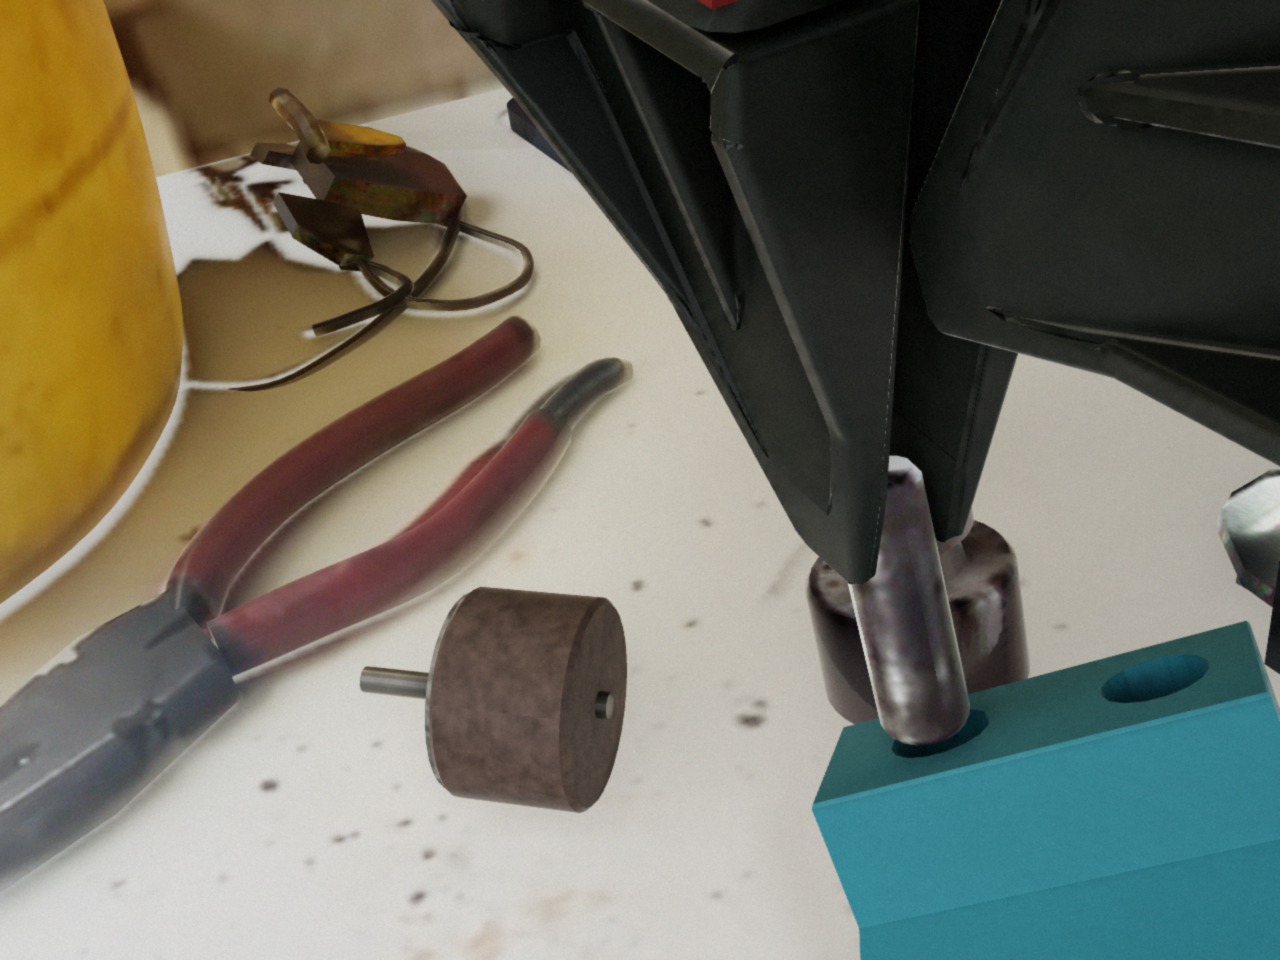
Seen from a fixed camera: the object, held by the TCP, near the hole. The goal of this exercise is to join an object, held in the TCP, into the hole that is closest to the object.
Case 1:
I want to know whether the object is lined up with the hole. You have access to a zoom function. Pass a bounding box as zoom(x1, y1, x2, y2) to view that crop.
zoom(750, 500, 1130, 880)
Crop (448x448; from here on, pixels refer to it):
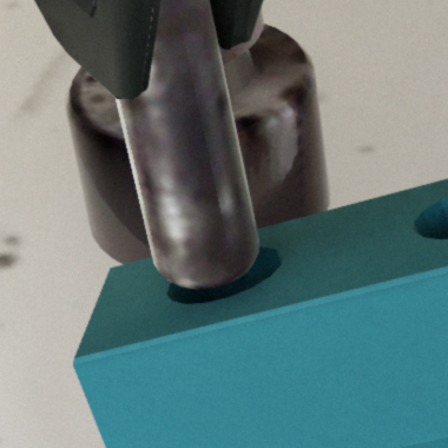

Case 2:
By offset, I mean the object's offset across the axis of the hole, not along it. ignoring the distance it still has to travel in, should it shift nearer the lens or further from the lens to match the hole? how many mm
further from the lens, 2.1 mm

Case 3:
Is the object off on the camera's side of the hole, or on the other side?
the camera's side

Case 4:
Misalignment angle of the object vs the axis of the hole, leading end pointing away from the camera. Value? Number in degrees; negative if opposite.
12

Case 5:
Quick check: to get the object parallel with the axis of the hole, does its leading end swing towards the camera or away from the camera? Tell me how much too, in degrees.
towards, 12°

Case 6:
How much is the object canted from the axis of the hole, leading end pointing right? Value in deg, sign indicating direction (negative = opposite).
-7

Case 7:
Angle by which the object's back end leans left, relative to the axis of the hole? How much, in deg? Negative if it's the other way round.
-7
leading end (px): (208, 263)
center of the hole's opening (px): (224, 274)
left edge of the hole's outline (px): (166, 295)
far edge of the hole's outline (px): (216, 255)
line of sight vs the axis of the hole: 70°
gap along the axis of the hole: 2.6 mm
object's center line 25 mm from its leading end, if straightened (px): (132, 65)
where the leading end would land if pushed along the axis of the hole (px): (216, 284)
